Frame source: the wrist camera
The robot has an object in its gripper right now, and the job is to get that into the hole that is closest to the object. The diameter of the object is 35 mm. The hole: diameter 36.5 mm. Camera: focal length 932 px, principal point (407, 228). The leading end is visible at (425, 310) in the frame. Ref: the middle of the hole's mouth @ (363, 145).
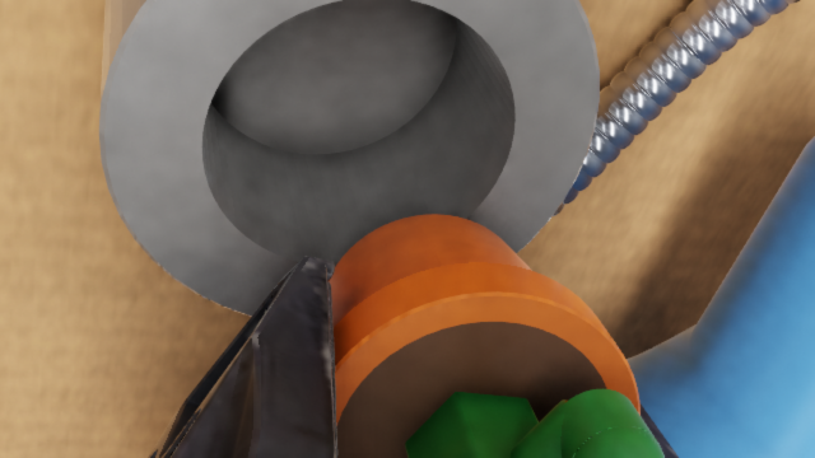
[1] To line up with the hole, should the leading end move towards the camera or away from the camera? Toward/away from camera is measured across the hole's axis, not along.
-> towards

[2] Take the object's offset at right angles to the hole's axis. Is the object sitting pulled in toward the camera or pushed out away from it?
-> Pushed out away from the camera, 24 mm.

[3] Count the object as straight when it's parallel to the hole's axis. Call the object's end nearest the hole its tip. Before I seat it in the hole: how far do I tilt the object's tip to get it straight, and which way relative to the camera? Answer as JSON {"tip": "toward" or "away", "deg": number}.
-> {"tip": "toward", "deg": 15}

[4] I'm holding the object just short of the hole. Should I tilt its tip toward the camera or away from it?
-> Toward the camera.
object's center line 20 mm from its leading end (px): (457, 397)
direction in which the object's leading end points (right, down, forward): [-0.16, -0.40, 0.90]
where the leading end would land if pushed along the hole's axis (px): (417, 288)
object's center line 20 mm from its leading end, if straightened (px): (468, 430)
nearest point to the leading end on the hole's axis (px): (371, 166)
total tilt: 15°
